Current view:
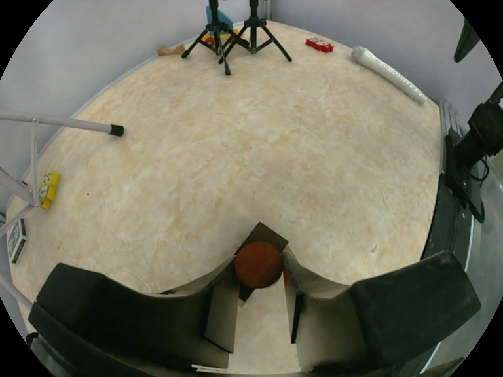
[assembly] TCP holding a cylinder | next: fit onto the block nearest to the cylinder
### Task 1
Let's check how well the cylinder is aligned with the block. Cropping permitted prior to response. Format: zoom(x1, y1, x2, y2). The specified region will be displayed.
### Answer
zoom(160, 200, 330, 370)
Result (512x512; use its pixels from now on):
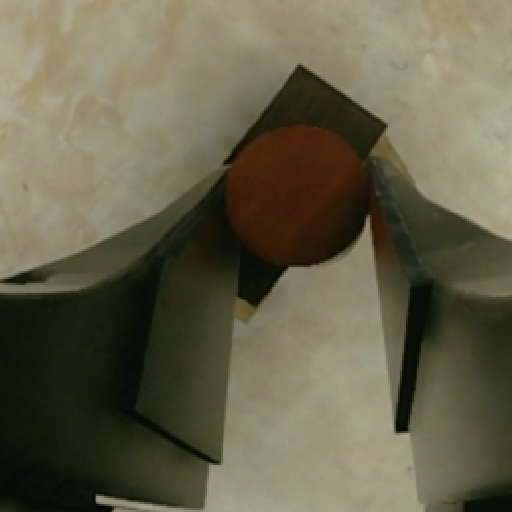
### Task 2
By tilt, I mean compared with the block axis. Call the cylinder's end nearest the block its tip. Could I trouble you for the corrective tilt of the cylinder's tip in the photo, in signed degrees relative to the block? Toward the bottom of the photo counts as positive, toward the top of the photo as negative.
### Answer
-6°
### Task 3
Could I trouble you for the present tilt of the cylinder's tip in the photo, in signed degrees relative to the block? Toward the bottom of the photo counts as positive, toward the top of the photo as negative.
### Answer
+6°
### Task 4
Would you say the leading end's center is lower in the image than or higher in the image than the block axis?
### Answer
Lower
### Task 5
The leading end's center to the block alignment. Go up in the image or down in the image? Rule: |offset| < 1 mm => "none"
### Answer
Up
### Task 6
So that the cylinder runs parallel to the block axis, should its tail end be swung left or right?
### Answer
Right
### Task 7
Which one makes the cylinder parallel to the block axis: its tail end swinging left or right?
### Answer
Right
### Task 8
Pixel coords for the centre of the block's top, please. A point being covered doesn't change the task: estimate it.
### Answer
(278, 184)
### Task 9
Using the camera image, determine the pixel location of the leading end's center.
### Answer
(308, 210)
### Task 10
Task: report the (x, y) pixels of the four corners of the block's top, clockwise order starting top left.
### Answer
(299, 61), (391, 124), (255, 310), (161, 239)
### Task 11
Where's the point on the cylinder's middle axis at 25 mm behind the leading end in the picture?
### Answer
(298, 197)
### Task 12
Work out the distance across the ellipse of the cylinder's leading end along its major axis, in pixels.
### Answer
119 px
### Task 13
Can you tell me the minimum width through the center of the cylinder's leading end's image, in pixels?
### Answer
114 px
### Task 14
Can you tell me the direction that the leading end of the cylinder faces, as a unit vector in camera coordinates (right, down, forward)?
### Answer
[0.13, 0.52, 0.85]
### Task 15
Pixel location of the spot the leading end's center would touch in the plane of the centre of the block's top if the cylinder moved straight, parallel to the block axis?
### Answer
(307, 211)
